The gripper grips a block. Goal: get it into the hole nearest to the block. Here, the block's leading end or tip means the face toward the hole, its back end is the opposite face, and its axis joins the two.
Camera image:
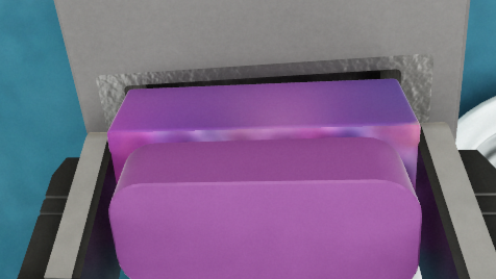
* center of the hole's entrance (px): x=260, y=135
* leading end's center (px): x=260, y=139
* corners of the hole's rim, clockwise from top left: x=123, y=86, x=401, y=68, x=396, y=184, x=145, y=190
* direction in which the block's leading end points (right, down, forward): [0.15, -0.39, 0.91]
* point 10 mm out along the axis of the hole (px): x=261, y=160
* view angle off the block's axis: 30.7 degrees
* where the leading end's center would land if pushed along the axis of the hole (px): x=260, y=134
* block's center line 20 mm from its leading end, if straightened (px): x=261, y=195
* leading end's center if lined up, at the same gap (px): x=261, y=141

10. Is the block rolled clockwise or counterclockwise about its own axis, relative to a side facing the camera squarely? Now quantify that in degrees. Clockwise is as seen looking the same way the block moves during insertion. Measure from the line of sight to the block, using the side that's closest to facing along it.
1.3 degrees counterclockwise

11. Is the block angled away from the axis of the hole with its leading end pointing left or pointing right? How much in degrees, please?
0.0 degrees

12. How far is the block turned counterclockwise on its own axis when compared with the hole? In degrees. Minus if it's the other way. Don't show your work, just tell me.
-1.4
